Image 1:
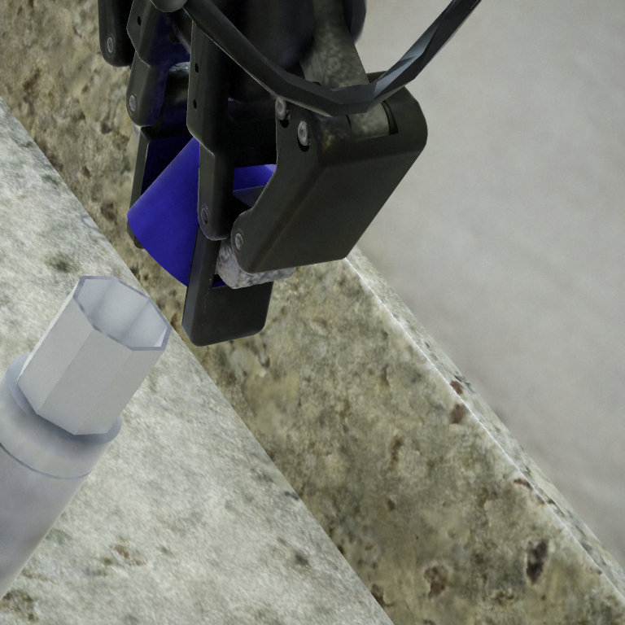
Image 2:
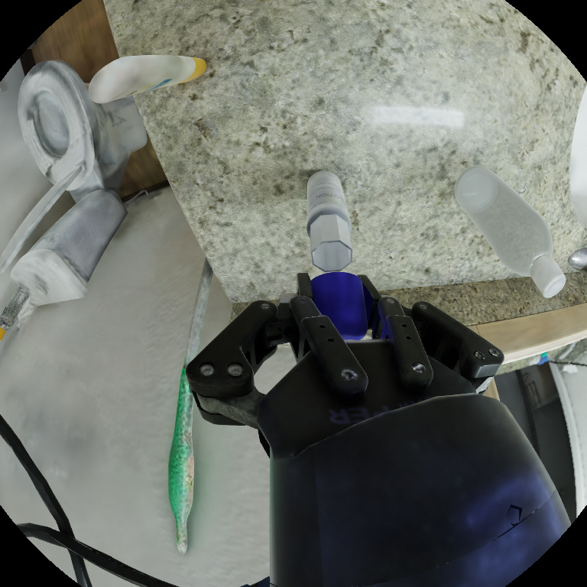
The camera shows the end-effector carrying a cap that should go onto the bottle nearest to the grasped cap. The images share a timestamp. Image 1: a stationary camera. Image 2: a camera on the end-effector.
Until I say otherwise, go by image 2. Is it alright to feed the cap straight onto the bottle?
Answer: No. Swing the cap's tail end 13 degrees closer to the camera, pivoting on its leading end. Shift the cap 7 mm closer to the camera. Then slide it straight on.
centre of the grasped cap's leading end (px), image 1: (180, 254)
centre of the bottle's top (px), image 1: (123, 312)
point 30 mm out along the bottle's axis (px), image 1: (178, 230)
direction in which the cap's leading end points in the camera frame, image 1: [-0.65, 0.70, 0.29]
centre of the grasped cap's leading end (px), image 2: (334, 287)
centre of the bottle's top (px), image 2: (331, 257)
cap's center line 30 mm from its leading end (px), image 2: (338, 330)
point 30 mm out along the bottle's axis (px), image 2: (334, 289)
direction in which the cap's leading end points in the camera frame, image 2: [0.00, -0.88, 0.47]
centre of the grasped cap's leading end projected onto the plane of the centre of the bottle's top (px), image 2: (332, 264)
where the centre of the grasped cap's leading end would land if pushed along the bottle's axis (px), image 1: (142, 312)

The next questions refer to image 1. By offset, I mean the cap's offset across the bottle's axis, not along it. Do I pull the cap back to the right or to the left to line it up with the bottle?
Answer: left

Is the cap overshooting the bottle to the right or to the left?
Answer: right

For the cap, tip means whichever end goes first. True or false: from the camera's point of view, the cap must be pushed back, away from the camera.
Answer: False
